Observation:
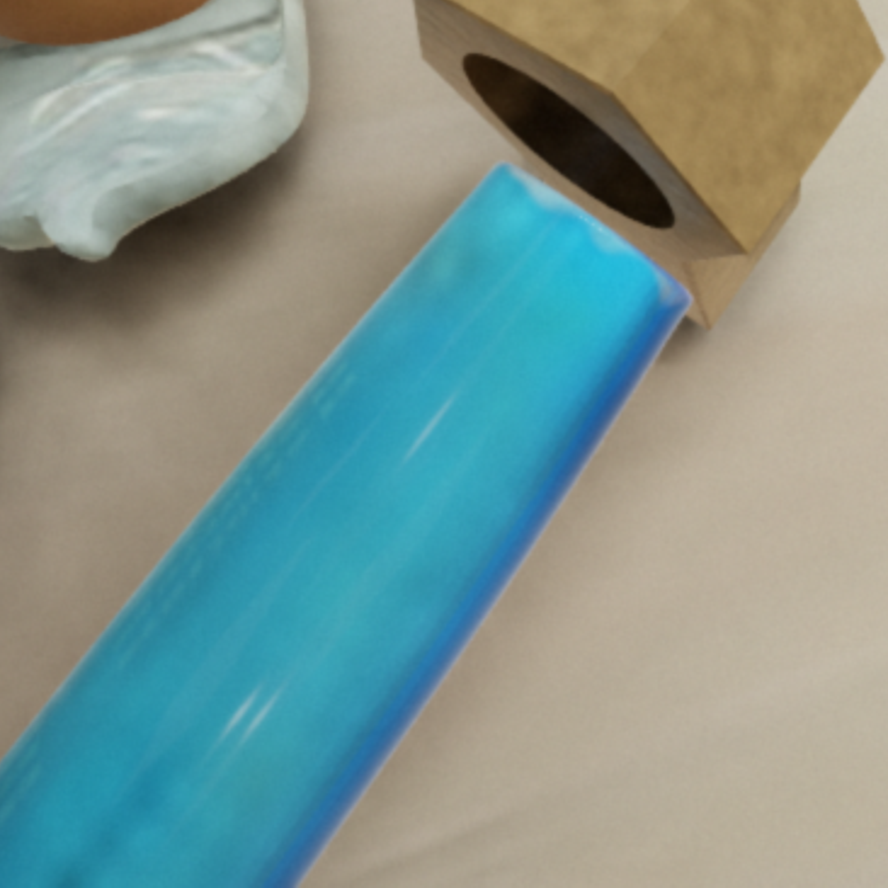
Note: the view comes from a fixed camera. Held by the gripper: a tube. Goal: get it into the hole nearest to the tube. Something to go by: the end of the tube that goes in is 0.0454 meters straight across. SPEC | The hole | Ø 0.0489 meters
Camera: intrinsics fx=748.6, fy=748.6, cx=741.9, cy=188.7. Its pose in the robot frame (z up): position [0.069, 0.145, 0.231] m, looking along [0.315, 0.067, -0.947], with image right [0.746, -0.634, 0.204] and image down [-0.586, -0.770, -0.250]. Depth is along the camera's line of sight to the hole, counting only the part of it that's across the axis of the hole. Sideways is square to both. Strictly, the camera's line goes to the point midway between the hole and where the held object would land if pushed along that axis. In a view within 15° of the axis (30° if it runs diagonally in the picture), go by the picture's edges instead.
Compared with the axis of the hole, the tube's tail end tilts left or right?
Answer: Right

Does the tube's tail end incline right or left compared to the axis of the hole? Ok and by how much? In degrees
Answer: Right, 1.9°

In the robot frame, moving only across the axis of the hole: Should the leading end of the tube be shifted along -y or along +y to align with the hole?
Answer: +y

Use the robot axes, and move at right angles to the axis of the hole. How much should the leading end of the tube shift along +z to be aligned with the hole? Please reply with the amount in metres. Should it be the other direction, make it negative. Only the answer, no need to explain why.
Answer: -0.002

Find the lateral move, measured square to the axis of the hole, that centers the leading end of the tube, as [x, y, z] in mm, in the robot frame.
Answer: [-3.6, 13.7, -1.8]

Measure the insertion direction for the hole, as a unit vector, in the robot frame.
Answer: [0.97, 0.26, 0.00]

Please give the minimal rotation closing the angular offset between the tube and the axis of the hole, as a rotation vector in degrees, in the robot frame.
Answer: [-2, 6, -1]

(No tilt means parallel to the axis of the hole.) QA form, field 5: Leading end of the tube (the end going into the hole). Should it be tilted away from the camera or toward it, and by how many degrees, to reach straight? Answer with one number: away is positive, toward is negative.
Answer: 6.2°
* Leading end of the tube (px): (599, 229)
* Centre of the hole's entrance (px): (569, 148)
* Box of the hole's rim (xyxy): [462, 53, 674, 229]
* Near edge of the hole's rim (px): (586, 116)
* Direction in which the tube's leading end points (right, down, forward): [0.56, -0.80, 0.21]
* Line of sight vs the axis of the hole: 76.8°
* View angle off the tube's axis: 86.5°
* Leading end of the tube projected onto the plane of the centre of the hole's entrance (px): (630, 190)
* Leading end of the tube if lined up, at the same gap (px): (536, 186)
